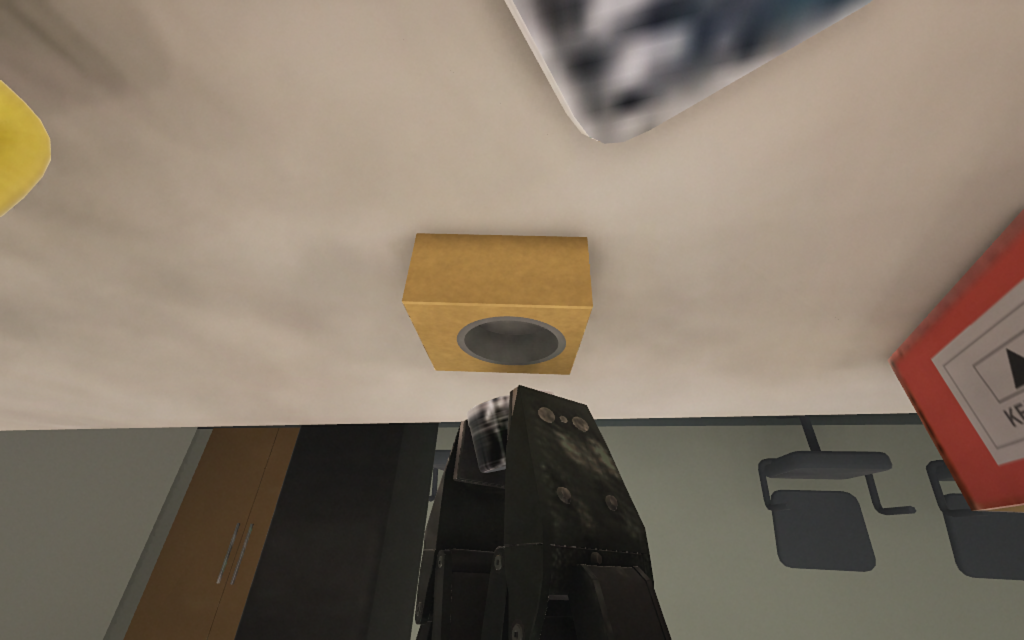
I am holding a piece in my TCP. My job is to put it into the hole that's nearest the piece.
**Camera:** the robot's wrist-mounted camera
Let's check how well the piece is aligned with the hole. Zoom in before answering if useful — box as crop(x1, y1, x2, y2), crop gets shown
crop(410, 280, 570, 440)
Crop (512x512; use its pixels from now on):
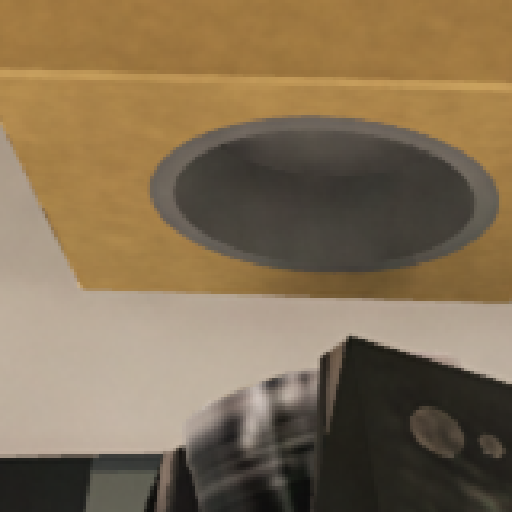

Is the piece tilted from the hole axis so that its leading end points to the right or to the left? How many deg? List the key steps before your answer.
Leading end at [323, 395]
10 mm back along its center line: [343, 486]
If it were straight, that would be at [319, 487]
The difference has a component of 24.6 px to the right
At about 9.32 px/mm, that's 24.6 / 9.32 = 2.6 mm
Its rear end leans asin(2.6 / 10) = 15° that way, so its leading end points to the left
Answer: Left, 15°

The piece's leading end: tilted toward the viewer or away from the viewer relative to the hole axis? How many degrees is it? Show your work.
If it were straight, the piece would be seen about 73° from end-on
It's seen about 79° from end-on
Its rear end leans 79 - 73 = 6° away from the viewer, so its leading end points toward the viewer
Answer: Toward, 6°

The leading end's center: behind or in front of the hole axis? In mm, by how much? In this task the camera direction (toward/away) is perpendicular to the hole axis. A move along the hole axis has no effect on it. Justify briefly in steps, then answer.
Leading end at [323, 395], hole at [324, 204]
Gap along the axis ≈ 17.8 mm
Pushed straight in, it lands at [328, 248]
Its miss has a component of 43.9 px away from the viewer
Scale that way ≈ 3.73 px/mm
Offset = 43.9 / 3.73 = 11.8 mm
Answer: Behind, 11.8 mm

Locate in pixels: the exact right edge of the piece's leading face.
[461, 363]

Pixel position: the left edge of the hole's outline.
[174, 198]

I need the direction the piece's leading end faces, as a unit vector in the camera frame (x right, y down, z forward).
[-0.23, -0.89, 0.40]

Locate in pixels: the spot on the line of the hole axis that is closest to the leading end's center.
[317, 360]
